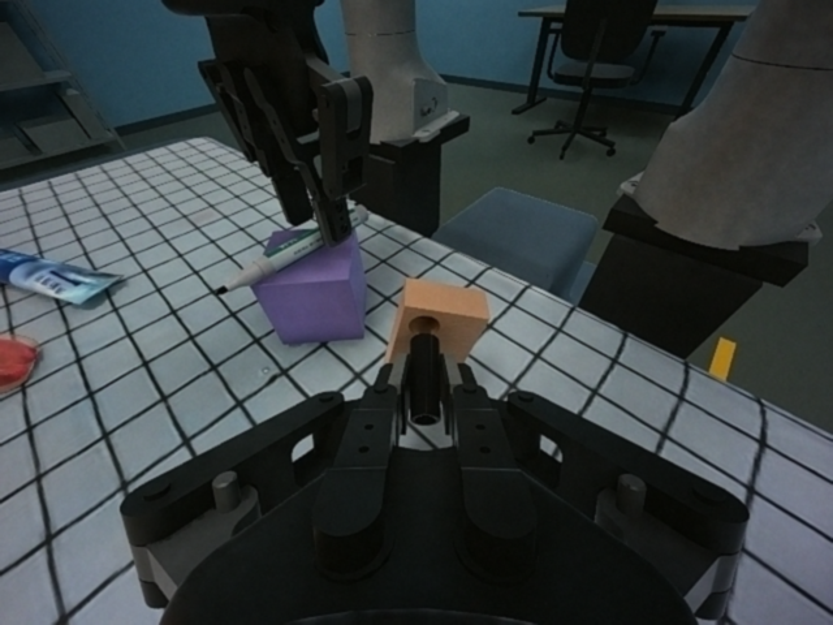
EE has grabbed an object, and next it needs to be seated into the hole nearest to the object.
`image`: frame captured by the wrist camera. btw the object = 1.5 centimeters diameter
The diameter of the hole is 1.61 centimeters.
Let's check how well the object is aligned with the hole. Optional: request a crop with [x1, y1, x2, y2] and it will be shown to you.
[310, 270, 500, 460]
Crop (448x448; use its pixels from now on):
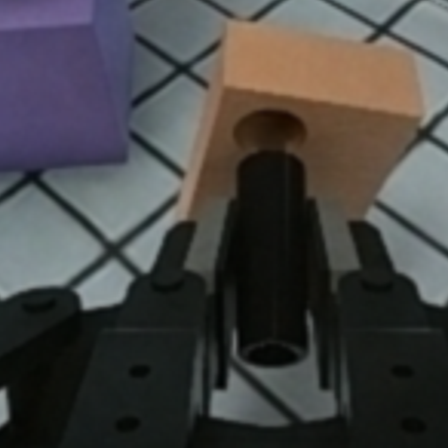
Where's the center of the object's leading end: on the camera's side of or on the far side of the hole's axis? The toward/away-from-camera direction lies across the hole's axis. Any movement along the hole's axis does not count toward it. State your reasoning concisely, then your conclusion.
Leading end at (271, 170), hole at (270, 134)
Gap along the axis ≈ 5.2 mm
Pushed straight in, it lands at (270, 151)
Its miss has a component of 17.3 px away from the camera
Scale that way ≈ 2.9 px/mm
Offset = 17.3 / 2.9 = 6.0 mm
Final answer: Far side
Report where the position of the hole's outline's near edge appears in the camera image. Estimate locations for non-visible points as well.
(269, 109)
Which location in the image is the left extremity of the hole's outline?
(232, 134)
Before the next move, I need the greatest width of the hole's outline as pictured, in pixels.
74 px
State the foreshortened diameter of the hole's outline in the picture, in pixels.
48 px
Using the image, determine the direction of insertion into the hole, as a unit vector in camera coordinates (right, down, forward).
[0.01, -0.73, 0.68]
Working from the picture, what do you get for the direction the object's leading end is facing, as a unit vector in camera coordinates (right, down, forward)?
[0.01, -0.75, 0.66]
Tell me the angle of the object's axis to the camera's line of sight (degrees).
54°
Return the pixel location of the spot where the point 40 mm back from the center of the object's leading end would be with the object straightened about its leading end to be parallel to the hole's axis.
(273, 346)
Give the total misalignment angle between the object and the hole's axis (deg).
2°
